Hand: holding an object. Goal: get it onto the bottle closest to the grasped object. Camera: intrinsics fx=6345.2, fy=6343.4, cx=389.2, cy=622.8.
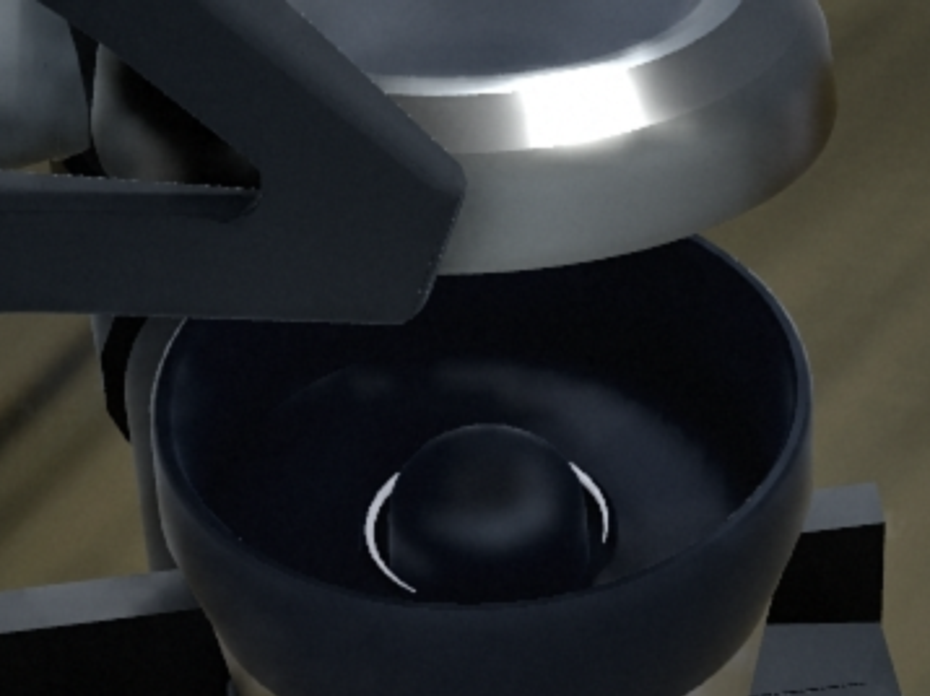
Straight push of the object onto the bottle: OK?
Not yet. Swing the object's top 14 deg to the near side, pivoting on its leading end. Then push it straight on.
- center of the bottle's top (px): (480, 391)
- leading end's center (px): (464, 117)
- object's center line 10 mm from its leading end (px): (460, 9)
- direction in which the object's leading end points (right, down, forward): [0.04, 0.88, 0.48]

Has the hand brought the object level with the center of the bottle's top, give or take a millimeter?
no
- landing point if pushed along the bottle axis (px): (479, 395)
